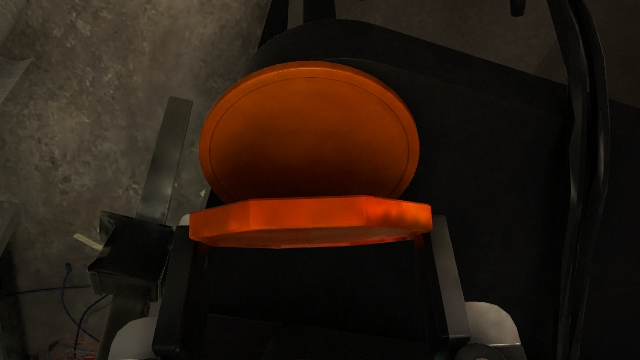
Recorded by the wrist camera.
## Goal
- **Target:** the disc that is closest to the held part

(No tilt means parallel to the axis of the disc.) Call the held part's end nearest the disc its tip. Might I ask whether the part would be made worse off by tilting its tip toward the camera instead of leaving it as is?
Yes
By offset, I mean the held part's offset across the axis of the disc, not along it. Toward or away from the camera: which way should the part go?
Toward the camera
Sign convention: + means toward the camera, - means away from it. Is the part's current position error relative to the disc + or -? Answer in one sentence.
The error is -.
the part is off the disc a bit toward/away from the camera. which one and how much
away, 4.3 mm
